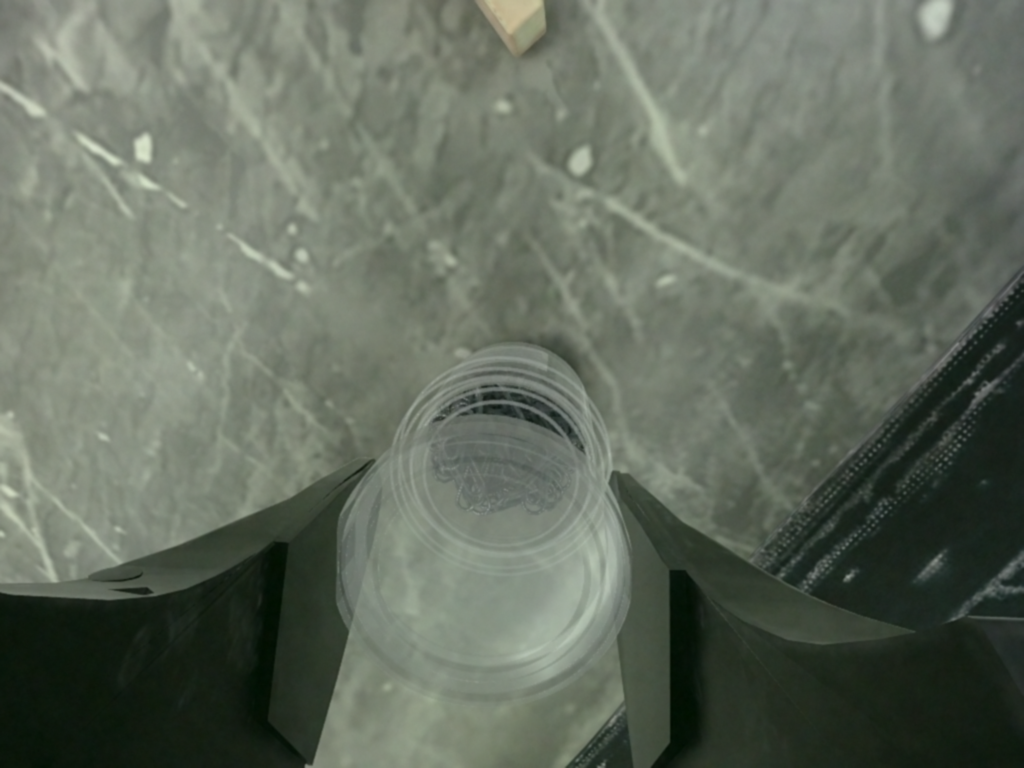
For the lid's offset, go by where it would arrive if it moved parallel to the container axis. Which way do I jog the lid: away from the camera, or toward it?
toward

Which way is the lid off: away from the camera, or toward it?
away

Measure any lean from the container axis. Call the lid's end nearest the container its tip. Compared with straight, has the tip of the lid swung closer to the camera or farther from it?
farther
